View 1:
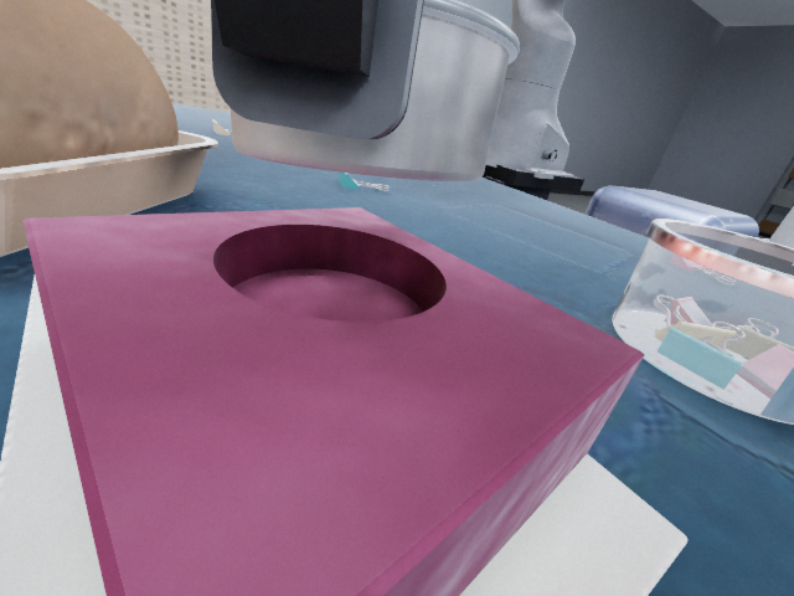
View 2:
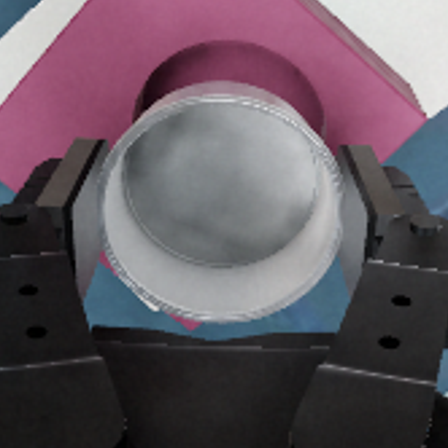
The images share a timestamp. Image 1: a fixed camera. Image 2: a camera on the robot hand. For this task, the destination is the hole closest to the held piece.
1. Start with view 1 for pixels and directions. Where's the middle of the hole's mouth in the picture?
[337, 262]
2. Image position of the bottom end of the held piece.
[362, 164]
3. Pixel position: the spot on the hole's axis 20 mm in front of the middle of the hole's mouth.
[348, 169]
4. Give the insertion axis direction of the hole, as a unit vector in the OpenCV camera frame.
[-0.19, 0.88, 0.45]
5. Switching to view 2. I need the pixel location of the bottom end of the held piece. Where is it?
[221, 179]
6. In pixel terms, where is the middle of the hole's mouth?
[228, 133]
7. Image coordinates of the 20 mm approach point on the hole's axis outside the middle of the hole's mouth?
[221, 166]
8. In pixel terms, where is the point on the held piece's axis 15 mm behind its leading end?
[220, 204]
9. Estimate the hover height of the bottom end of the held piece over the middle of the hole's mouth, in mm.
21.5 mm
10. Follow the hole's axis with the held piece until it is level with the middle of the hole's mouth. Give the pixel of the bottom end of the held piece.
[228, 142]
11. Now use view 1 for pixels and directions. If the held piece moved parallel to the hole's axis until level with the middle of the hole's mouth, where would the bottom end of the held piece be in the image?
[348, 264]
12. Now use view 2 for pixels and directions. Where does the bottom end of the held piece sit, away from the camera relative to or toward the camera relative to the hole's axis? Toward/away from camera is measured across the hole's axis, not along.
away
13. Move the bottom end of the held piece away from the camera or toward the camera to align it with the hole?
toward
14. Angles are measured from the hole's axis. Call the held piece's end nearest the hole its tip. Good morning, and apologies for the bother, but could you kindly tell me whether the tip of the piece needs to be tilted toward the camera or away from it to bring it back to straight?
Toward
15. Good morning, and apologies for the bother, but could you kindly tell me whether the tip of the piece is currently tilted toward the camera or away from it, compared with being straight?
Away
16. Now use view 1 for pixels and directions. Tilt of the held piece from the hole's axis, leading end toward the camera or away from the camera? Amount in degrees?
toward, 5°
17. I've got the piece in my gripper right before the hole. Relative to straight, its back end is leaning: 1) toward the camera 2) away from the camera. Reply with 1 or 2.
2
